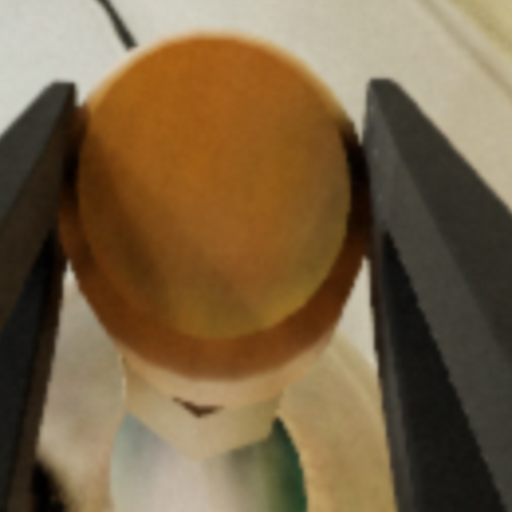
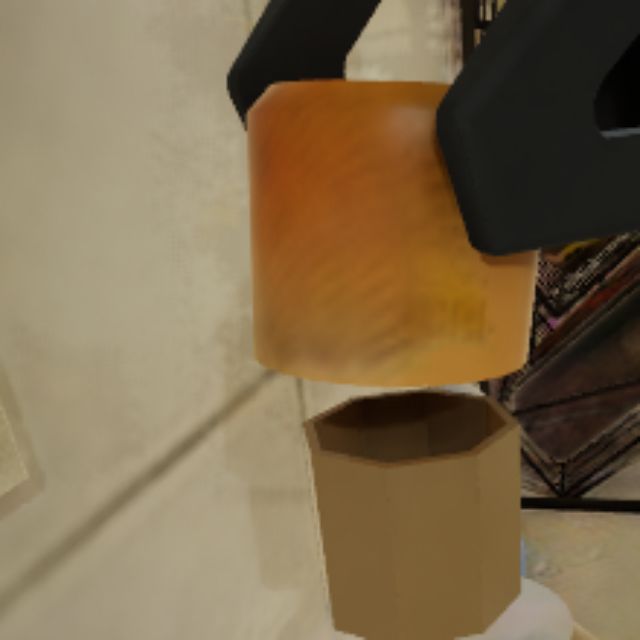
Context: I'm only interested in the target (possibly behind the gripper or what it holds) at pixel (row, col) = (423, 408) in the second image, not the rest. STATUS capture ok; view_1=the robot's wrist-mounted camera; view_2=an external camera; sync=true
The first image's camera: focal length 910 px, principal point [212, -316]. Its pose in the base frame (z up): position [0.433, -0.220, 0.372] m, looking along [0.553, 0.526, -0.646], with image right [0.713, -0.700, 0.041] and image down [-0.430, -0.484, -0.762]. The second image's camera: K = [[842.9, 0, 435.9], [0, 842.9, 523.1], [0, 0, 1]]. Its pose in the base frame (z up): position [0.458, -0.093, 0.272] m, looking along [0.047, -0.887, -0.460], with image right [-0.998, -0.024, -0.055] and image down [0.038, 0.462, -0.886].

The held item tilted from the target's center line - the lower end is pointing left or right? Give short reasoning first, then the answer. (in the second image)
Lower end at [391, 352]
20 mm back along its center line: [392, 176]
If it were straight, that would be at [377, 177]
The difference has a component of 15.6 px right
At about 8.88 px/mm, that's 15.6 / 8.88 = 1.8 mm
Its rear end leans asin(1.8 / 20) = 5° that way, so its lower end points left
Answer: Left
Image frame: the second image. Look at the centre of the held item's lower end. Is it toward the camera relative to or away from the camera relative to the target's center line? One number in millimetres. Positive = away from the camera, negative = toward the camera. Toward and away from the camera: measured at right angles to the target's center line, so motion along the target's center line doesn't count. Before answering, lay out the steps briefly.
The second image: lower end at [391, 352], target at [408, 423]
The first image: lower end at [218, 241], target at [213, 282]
Let g be the gap along the axis, d the offset away from the second image's camera, and s the offset to the right in the second image
s ≈ -1.5 mm
In the second image it looks 8.8 mm out along the axis: 0.94 g + 0.35 d = 8.8
In the first image it looks 0.0 mm across the axis (right is positive): 0.84 d - 0.54 s = 0.0
Solving: g = 9.7 mm, d = -1.0 mm
Answer: -1.0
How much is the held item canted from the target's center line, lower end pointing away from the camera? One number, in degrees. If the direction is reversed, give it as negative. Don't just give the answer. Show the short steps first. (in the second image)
If it were straight, the held item would be seen about 74° from end-on
It's seen about 78° from end-on
Its rear end leans 78 - 74 = 4° away from the camera, so its lower end points toward the camera
Answer: -4
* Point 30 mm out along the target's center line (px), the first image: [224, 191]
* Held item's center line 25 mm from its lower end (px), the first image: [227, 184]
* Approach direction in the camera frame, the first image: [-0.04, 0.76, 0.65]
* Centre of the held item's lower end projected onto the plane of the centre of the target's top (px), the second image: [397, 427]
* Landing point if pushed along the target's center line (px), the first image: [215, 267]
